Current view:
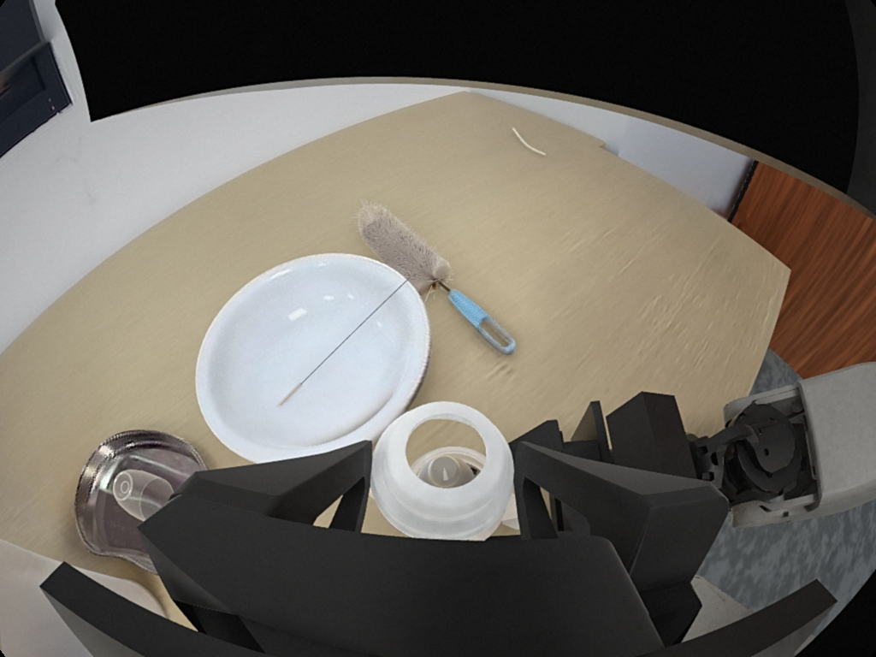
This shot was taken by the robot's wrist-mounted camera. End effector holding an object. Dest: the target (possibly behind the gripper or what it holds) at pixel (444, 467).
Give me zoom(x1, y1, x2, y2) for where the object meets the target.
zoom(310, 330, 560, 580)
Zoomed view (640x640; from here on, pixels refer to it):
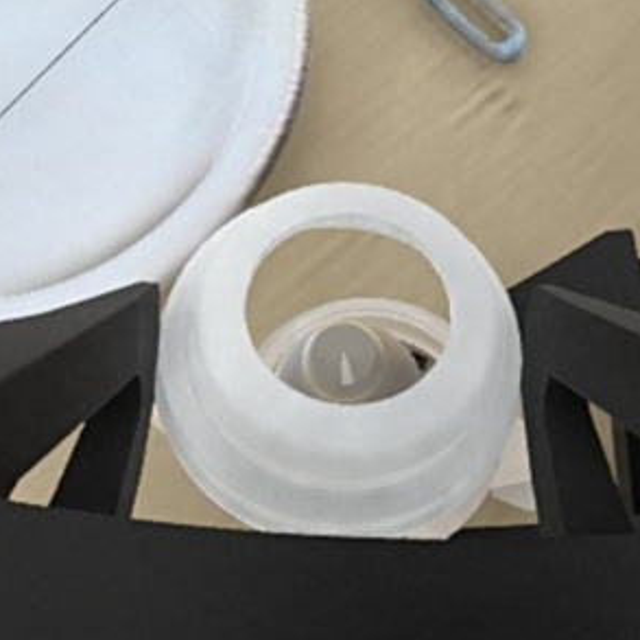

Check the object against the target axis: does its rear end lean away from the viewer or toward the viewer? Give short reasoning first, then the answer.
Leading end at (337, 369)
20 mm back along its center line: (347, 317)
If it were straight, that would be at (331, 328)
The difference has a component of 9.5 px away from the viewer
At about 7.68 px/mm, that's 9.5 / 7.68 = 1.2 mm
Its rear end leans asin(1.2 / 20) = 3° that way, so its leading end points toward the viewer
=> away

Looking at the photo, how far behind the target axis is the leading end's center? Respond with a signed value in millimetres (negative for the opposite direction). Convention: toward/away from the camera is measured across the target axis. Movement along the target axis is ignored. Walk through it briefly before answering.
Leading end at (337, 369), target at (343, 352)
Gap along the axis ≈ 3.7 mm
Pushed straight on, it lands at (338, 375)
Its miss has a component of 22.9 px toward the viewer
Scale that way ≈ 6.52 px/mm
Offset = 22.9 / 6.52 = 3.5 mm
=> -3.5

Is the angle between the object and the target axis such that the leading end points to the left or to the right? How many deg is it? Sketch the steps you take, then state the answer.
Leading end at (337, 369)
20 mm back along its center line: (347, 317)
If it were straight, that would be at (331, 328)
The difference has a component of 18.2 px to the right
At about 8.19 px/mm, that's 18.2 / 8.19 = 2.2 mm
Its rear end leans asin(2.2 / 20) = 6° that way, so its leading end points to the left
=> left, 6 degrees

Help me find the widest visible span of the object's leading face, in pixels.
362 px

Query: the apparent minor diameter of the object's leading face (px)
334 px

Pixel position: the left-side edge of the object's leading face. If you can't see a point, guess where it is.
(154, 383)

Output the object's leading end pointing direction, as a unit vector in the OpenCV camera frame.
[-0.05, 0.66, 0.75]

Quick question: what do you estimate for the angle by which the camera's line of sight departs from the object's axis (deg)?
19 degrees

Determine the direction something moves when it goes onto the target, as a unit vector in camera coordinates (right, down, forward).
[0.05, 0.60, 0.80]

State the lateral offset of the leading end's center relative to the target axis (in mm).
3.7 mm
